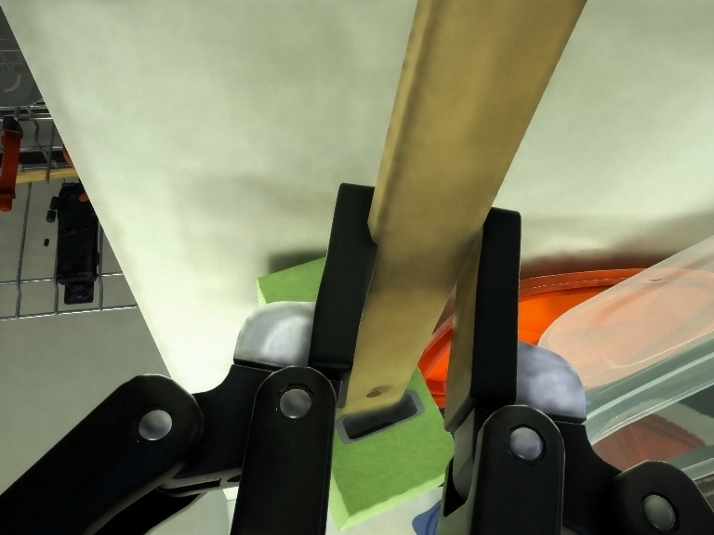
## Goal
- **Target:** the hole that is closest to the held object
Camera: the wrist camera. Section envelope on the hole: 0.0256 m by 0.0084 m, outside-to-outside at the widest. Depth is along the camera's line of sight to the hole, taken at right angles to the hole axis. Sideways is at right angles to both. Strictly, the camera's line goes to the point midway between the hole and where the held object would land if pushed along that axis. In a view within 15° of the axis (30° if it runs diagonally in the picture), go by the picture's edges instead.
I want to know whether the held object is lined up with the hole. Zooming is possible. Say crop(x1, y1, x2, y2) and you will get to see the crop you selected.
crop(260, 240, 460, 440)
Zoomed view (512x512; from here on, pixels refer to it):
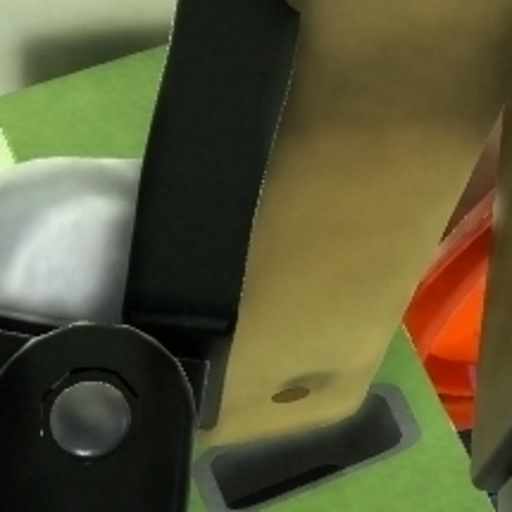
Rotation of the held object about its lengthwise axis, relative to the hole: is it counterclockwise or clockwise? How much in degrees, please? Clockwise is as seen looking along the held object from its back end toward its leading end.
clockwise, 12 degrees
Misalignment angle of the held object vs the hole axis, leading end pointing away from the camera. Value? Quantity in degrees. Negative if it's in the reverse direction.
-1
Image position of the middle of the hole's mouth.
[306, 449]
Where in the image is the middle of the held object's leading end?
[260, 415]
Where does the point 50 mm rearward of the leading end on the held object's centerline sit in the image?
[317, 249]
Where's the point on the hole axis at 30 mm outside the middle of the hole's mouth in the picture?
[342, 377]
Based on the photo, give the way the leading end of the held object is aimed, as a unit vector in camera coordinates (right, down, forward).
[-0.10, 0.51, 0.85]
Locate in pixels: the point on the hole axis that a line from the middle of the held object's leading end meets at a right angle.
[321, 420]
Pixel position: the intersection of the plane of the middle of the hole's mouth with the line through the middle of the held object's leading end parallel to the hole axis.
[249, 444]
